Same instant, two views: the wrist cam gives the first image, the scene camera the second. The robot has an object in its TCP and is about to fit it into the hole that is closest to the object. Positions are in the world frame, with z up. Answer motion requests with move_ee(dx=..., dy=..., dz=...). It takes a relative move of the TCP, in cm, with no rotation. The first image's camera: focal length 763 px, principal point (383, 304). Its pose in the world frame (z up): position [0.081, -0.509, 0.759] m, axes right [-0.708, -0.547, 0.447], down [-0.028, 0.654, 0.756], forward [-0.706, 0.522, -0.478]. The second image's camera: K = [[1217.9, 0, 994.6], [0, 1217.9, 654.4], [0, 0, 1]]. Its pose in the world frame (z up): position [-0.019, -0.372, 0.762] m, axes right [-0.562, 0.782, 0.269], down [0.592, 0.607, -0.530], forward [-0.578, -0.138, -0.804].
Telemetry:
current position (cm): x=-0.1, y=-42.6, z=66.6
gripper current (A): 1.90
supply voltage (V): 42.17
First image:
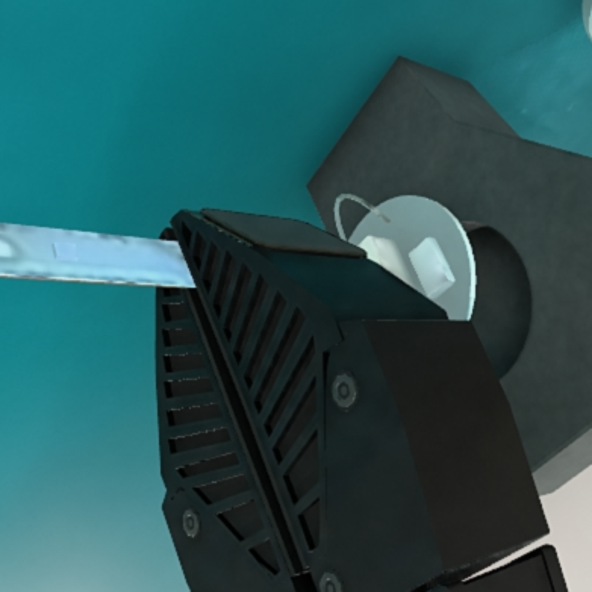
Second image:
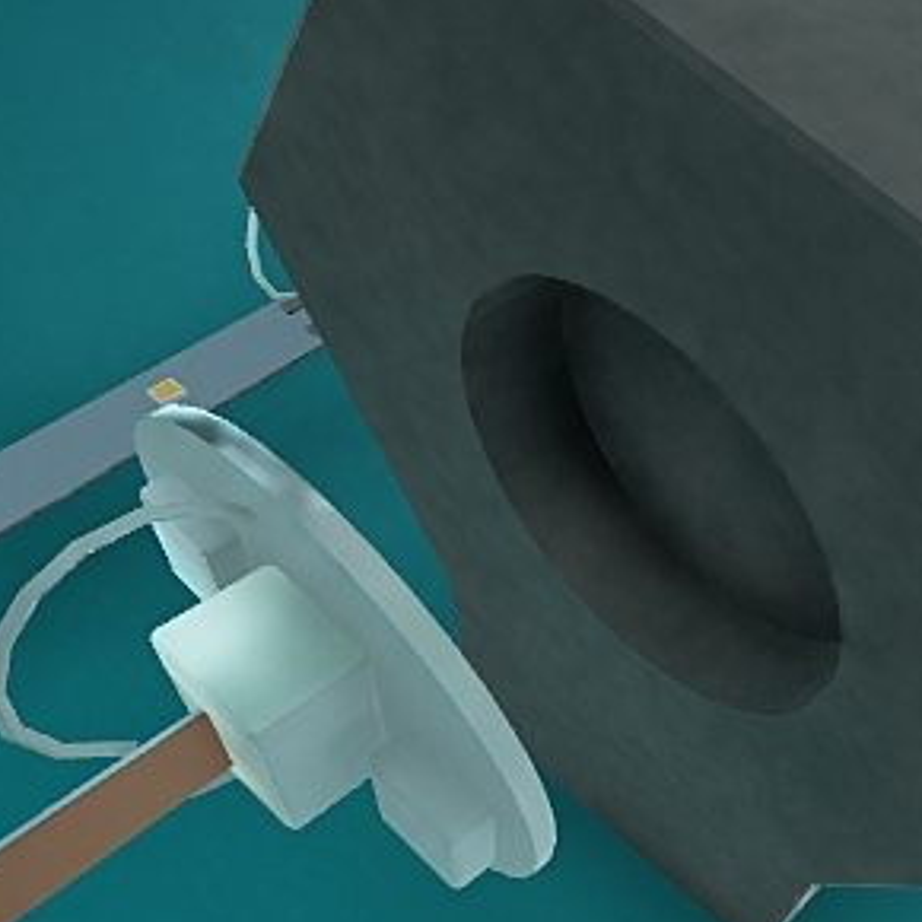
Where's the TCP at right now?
x=-0.1, y=-42.6, z=66.6

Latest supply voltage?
42.17 V

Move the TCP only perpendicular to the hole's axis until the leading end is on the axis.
move_ee(dx=0.0, dy=0.5, dz=0.1)

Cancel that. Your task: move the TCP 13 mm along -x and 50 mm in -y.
move_ee(dx=-1.3, dy=-5.0, dz=0.0)
